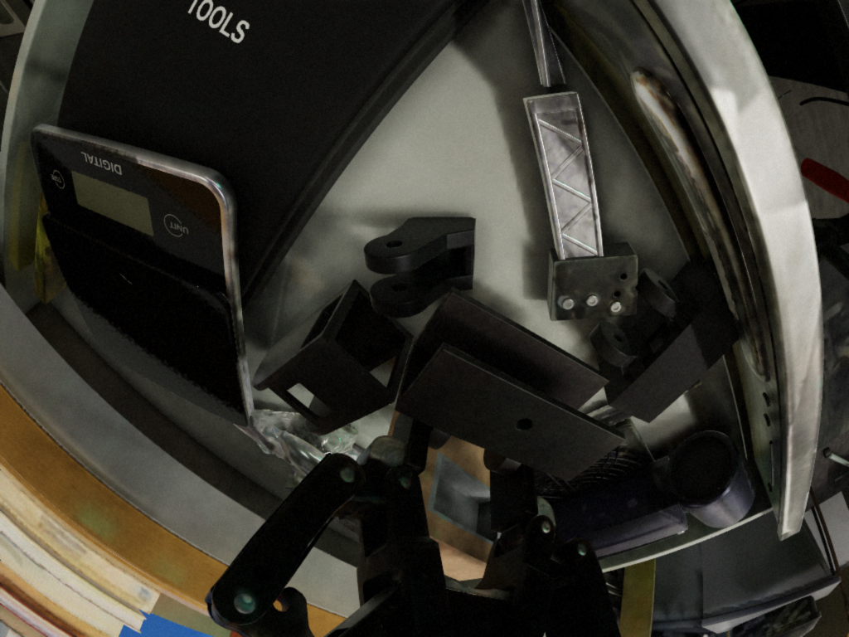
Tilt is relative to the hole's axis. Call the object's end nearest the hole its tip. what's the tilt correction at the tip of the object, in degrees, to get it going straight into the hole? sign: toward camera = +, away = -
+14°

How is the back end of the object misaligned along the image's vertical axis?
Tilted up

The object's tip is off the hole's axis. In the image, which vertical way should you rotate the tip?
Up

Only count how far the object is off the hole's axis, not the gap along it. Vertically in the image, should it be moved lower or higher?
Lower

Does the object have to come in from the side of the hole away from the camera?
No

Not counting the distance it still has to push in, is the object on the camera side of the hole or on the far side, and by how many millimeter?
On the camera side, 8.3 mm.
